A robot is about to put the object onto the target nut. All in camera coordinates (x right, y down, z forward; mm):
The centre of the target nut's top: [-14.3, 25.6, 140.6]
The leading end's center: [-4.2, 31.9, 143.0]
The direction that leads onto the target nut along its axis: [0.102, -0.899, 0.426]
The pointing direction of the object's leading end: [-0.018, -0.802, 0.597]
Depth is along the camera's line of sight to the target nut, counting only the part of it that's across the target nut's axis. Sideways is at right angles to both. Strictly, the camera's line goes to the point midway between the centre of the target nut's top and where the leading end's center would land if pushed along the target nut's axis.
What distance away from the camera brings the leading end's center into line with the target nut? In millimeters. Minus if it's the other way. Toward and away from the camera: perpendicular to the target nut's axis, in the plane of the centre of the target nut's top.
-3.9

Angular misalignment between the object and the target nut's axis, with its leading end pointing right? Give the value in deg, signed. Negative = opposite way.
-6

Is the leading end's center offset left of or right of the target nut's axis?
Right

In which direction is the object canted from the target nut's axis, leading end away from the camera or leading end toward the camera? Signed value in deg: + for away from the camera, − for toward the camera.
12
